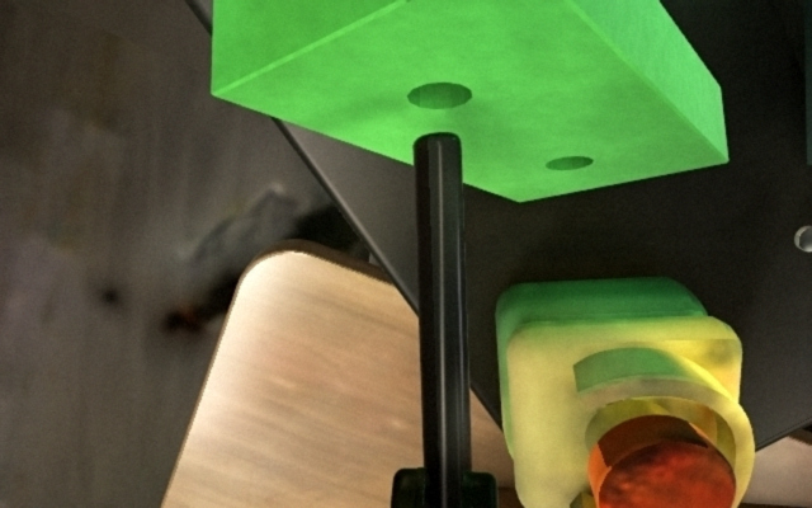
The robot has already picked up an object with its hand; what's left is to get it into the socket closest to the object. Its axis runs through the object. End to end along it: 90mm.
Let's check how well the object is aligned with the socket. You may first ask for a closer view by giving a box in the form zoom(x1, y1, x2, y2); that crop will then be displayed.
zoom(330, 50, 640, 360)
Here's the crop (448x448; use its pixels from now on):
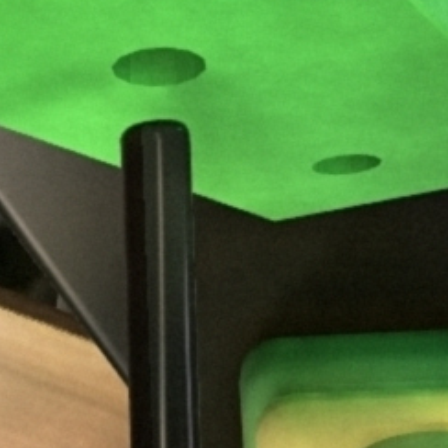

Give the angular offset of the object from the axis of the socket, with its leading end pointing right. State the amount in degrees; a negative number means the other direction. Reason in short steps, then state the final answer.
Leading end at (155, 122)
30 mm back along its center line: (163, 340)
If it were straight, that would be at (163, 339)
The difference has a component of 0.3 px right
At about 7.42 px/mm, that's 0.3 / 7.42 = 0.0 mm
Its rear end leans asin(0.0 / 30) = 0° that way
=> 0

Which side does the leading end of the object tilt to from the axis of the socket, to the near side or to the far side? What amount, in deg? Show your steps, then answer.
If it were straight, the object would be seen about 70° from end-on
It's seen about 79° from end-on
Its rear end leans 79 - 70 = 9° to the far side, so its leading end points to the near side
=> near side, 9°

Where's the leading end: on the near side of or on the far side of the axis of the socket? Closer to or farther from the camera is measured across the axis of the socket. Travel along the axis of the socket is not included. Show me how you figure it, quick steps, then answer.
Leading end at (155, 122), socket at (159, 67)
Gap along the axis ≈ 9.2 mm
Pushed straight in, it lands at (153, 59)
Its miss has a component of 8.7 px to the near side
Scale that way ≈ 2.96 px/mm
Offset = 8.7 / 2.96 = 2.9 mm
=> near side

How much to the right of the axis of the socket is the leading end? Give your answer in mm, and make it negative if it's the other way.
-0.8

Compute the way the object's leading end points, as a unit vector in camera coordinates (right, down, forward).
[-0.04, -1.00, -0.01]

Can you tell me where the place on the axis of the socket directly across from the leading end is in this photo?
(161, 129)
